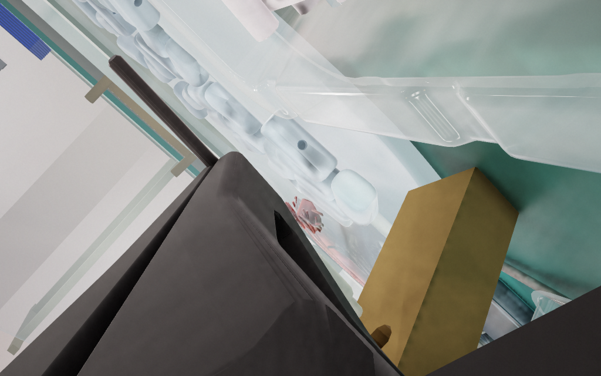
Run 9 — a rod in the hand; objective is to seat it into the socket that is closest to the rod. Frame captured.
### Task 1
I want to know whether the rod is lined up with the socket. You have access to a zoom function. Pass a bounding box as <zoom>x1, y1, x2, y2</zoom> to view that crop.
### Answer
<zoom>330, 276, 430, 376</zoom>
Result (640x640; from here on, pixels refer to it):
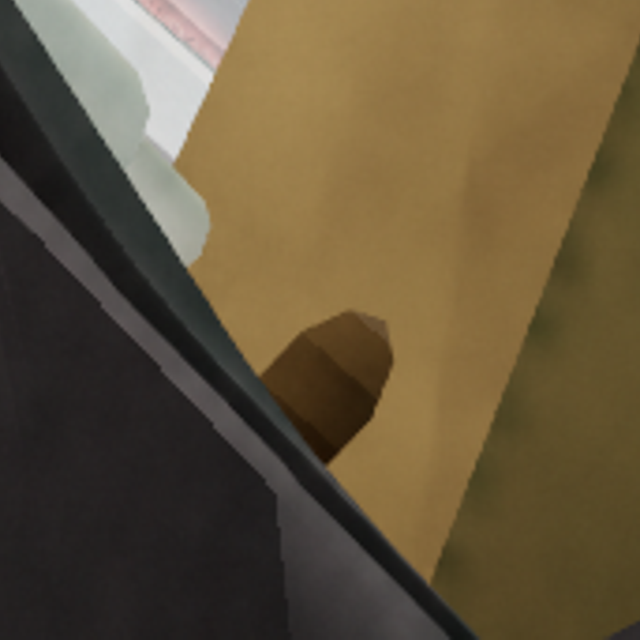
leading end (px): (174, 242)
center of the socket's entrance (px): (313, 398)
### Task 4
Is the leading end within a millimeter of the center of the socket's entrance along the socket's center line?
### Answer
no
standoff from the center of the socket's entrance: 7 mm
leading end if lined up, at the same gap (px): (177, 277)
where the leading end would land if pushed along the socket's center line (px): (308, 362)
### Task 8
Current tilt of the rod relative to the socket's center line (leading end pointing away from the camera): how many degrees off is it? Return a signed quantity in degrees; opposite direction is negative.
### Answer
17.4
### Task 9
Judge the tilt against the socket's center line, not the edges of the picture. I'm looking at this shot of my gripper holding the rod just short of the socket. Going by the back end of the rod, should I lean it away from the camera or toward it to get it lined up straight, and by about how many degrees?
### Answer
Away from the camera, 17.4°
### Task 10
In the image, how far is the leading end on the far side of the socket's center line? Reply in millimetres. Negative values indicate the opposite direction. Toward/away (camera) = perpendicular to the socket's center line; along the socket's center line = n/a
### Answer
2
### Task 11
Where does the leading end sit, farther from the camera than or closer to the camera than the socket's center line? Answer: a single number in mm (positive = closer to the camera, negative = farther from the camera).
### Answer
-2
